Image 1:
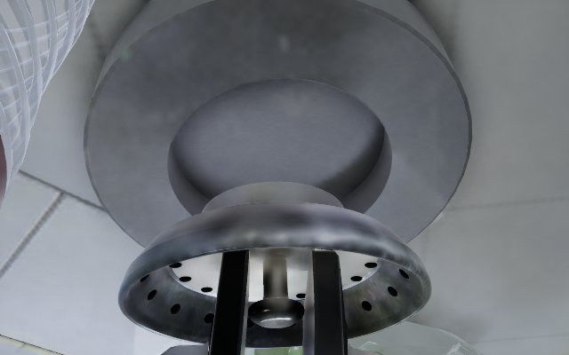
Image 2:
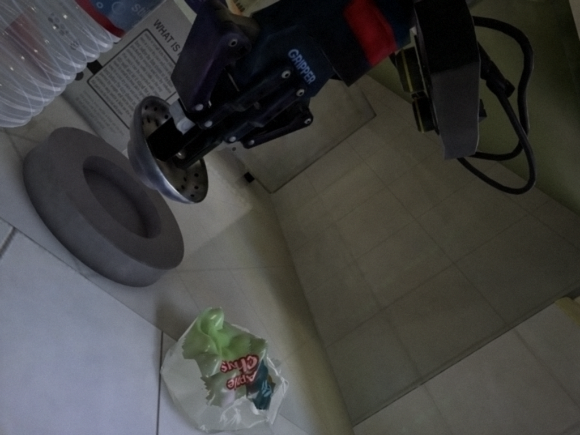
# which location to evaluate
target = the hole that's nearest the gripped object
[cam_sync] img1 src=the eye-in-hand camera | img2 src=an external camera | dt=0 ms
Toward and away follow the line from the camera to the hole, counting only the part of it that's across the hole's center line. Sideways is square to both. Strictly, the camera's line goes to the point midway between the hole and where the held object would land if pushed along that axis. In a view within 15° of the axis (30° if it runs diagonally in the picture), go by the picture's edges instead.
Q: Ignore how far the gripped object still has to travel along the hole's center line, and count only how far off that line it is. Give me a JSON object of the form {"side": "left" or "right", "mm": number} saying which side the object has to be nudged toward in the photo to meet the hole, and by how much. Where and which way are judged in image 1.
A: {"side": "right", "mm": 3}
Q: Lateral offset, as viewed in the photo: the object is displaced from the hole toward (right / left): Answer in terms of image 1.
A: Left
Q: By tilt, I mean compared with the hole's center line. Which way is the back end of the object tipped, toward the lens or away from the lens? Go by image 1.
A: Away from the lens
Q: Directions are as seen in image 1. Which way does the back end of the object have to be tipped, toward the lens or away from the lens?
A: Toward the lens
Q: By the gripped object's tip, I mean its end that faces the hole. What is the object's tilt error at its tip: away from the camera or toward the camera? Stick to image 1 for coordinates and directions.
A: The tip is off by 16° toward the camera.
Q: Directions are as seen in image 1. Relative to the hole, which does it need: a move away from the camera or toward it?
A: away
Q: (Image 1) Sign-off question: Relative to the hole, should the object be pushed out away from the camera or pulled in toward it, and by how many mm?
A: Out away from the camera, 8 mm
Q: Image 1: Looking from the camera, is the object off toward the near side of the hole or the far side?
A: Near side
